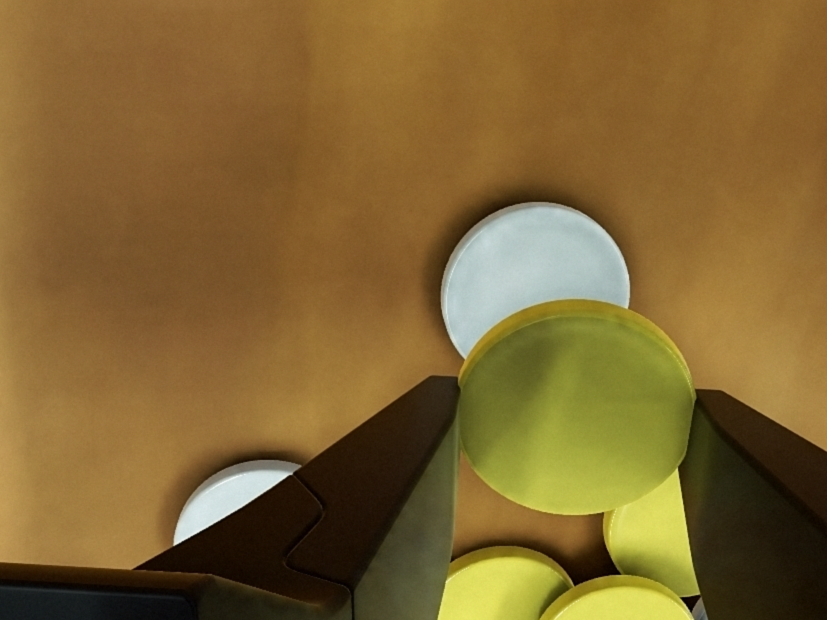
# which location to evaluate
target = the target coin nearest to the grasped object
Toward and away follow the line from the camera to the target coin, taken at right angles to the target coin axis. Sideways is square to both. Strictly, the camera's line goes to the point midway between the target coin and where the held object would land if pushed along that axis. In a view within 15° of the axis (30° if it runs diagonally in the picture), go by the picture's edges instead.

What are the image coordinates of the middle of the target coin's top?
(537, 300)
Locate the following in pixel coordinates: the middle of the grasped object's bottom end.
(572, 403)
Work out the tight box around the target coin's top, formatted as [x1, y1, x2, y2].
[442, 206, 631, 388]
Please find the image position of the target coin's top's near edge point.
(491, 220)
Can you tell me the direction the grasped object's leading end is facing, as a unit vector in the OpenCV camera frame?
[0.06, -0.44, 0.90]
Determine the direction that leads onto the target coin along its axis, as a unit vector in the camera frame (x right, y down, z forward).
[-0.12, -0.33, 0.94]
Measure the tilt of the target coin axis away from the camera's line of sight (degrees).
22.2°
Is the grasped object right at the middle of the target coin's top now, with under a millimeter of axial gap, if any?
no
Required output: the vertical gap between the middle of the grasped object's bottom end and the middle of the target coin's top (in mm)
27.6 mm
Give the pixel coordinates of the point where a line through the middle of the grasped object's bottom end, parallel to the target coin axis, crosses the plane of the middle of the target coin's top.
(528, 324)
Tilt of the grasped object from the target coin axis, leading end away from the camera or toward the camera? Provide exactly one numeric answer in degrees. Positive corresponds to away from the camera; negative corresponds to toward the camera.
-0.8
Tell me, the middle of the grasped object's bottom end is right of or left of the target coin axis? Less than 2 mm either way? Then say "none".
left
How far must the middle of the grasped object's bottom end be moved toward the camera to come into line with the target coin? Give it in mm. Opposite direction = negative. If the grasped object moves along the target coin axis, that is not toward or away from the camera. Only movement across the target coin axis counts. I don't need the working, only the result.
2.5
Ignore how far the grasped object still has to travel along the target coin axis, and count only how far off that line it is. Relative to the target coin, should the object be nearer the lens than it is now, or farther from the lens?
Nearer
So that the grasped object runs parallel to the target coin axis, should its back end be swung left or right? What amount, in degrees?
right, 12.8°
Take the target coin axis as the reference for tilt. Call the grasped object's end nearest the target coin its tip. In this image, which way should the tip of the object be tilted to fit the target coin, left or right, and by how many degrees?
Left, 12.8 degrees
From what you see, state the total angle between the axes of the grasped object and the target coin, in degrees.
12.8°
